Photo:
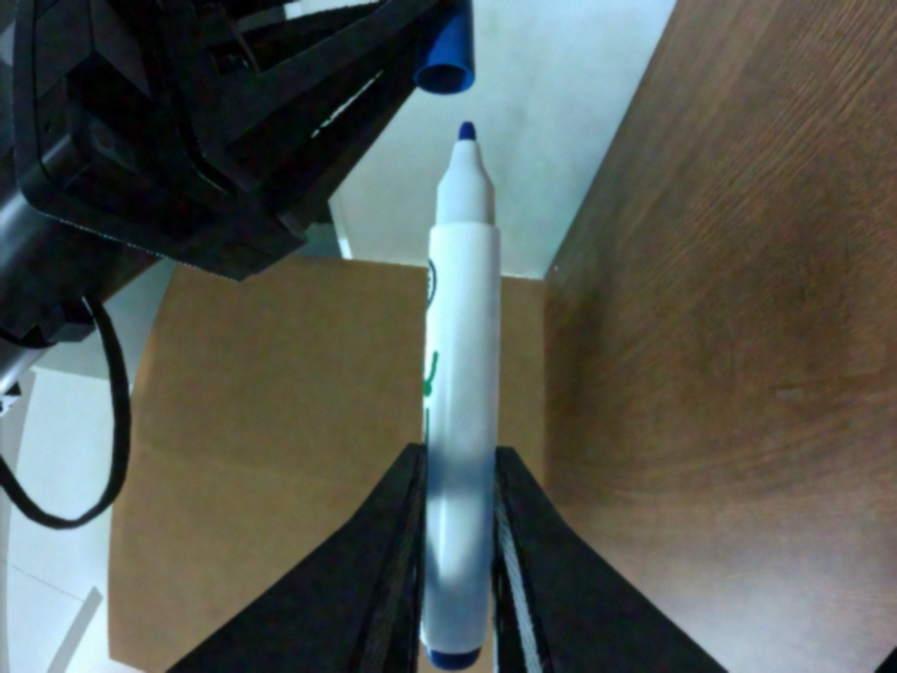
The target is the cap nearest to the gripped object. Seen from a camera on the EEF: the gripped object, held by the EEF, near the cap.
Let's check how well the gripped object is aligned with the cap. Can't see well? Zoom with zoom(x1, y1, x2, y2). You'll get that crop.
zoom(320, 0, 560, 240)
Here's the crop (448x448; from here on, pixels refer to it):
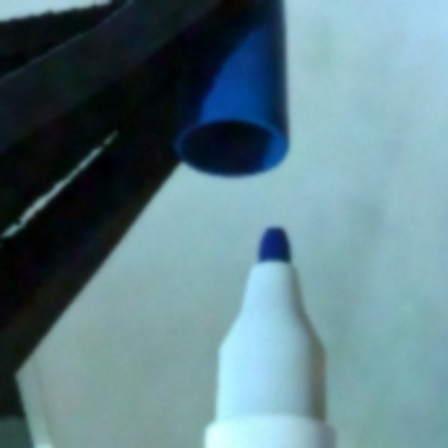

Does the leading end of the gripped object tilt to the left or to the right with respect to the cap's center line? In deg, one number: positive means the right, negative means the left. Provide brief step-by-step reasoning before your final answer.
Leading end at [275, 227]
20 mm back along its center line: [272, 371]
If it were straight, that would be at [274, 372]
The difference has a component of 2.1 px to the left
At about 8.37 px/mm, that's 2.1 / 8.37 = 0.3 mm
Its tail end leans asin(0.3 / 20) = 1° that way, so its leading end points to the right
Answer: +1

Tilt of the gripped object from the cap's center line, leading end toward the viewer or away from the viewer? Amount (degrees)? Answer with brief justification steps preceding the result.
If it were straight, the gripped object would be seen about 61° from end-on
It's seen about 60° from end-on
Its tail end leans 61 - 60 = 1° toward the viewer, so its leading end points away from the viewer
Answer: 1° away

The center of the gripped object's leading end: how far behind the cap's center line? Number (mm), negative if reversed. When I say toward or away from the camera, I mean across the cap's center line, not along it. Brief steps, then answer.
Leading end at [275, 227], cap at [231, 148]
Gap along the axis ≈ 13.5 mm
Pushed straight in, it lands at [275, 142]
Its miss has a component of 6.8 px toward the viewer
Scale that way ≈ 4.07 px/mm
Offset = 6.8 / 4.07 = 1.7 mm
Answer: -1.7

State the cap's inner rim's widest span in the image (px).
100

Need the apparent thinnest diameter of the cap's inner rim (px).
54

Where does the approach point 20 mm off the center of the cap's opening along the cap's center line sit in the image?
[228, 277]

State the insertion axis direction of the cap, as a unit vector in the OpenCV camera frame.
[0.02, -1.00, 0.04]

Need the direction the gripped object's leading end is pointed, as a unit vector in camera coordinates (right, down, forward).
[0.03, -1.00, 0.05]
